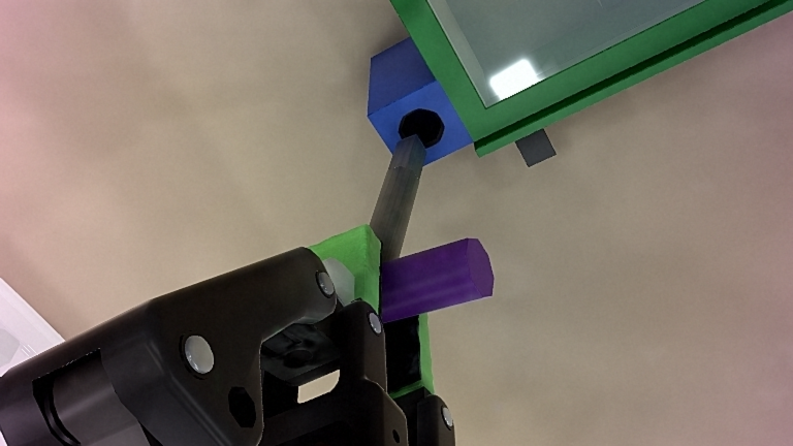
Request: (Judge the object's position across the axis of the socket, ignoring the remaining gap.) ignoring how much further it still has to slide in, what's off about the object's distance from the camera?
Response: it's too far
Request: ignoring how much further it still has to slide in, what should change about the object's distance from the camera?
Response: make it closer
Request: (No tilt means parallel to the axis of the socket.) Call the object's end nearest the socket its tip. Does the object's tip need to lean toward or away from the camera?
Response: It needs to lean away from the camera.
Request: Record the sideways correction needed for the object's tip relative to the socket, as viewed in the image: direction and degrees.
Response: Left, 11°
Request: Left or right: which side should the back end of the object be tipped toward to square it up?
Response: Right
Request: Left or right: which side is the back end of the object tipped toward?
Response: Left
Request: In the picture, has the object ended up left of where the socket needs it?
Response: Yes
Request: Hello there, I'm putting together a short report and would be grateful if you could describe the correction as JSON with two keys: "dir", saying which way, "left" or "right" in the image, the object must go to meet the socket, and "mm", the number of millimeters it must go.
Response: {"dir": "right", "mm": 3}
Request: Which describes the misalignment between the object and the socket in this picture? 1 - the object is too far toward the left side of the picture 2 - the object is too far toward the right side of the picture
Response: 1
